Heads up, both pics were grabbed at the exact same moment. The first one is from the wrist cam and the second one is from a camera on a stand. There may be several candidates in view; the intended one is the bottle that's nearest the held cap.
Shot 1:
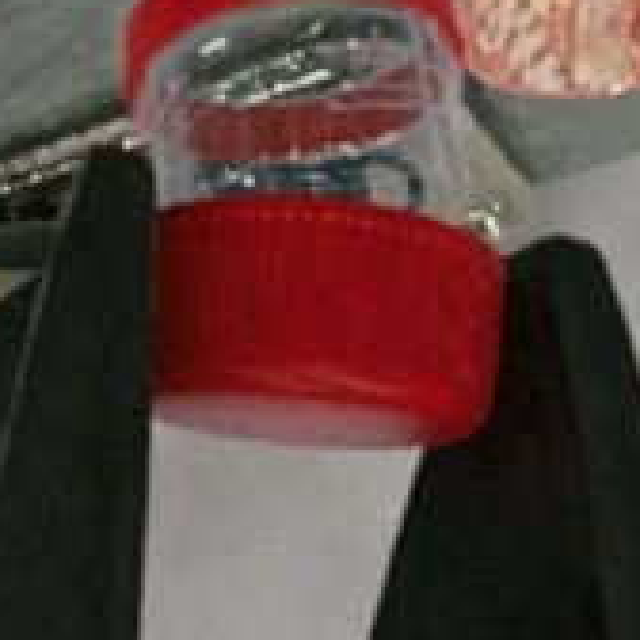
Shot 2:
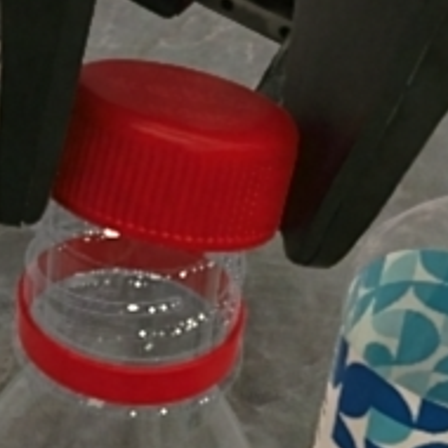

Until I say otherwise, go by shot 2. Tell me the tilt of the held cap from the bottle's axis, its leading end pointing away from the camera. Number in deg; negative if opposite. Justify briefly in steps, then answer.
Leading end at [156, 195]
10 mm back along its center line: [175, 116]
If it were straight, that would be at [164, 120]
The difference has a component of 7.7 px further from the camera
At about 4.19 px/mm, that's 7.7 / 4.19 = 1.8 mm
Its back end leans asin(1.8 / 10) = 10° that way, so its leading end points nearer to the camera
Final answer: -10
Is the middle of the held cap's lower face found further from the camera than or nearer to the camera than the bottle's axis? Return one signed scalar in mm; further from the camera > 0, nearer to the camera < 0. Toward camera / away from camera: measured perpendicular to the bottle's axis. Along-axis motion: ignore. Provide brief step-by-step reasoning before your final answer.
Shot 2: leading end at [156, 195], bottle at [138, 217]
Shot 1: leading end at [313, 258], bottle at [317, 217]
Let g be the gap along the axis, d the offset away from shot 2's camera, and s the offset to the right in shot 2
s ≈ 1.8 mm
In shot 2 it looks 2.7 mm out along the axis: 0.84 g + 0.55 d = 2.7
In shot 1 it looks -0.7 mm across the axis (right is positive): -0.59 d - 0.8 s = -0.7
Solving: g = 4.0 mm, d = -1.3 mm
Final answer: -1.3
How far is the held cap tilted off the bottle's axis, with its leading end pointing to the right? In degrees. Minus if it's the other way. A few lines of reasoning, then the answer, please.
Leading end at [156, 195]
10 mm back along its center line: [175, 116]
If it were straight, that would be at [164, 120]
The difference has a component of 11.4 px to the right
At about 8.93 px/mm, that's 11.4 / 8.93 = 1.3 mm
Its back end leans asin(1.3 / 10) = 7° that way, so its leading end points to the left
Final answer: -7
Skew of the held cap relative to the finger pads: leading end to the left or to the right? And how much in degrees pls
0 degrees
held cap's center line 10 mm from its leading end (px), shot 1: [302, 388]
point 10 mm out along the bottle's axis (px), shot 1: [335, 338]
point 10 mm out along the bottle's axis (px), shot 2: [145, 145]
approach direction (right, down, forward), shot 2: [-0.02, 0.87, 0.50]
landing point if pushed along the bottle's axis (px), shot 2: [152, 224]
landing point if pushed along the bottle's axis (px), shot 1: [306, 208]
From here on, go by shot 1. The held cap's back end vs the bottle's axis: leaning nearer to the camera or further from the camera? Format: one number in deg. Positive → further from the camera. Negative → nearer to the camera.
4
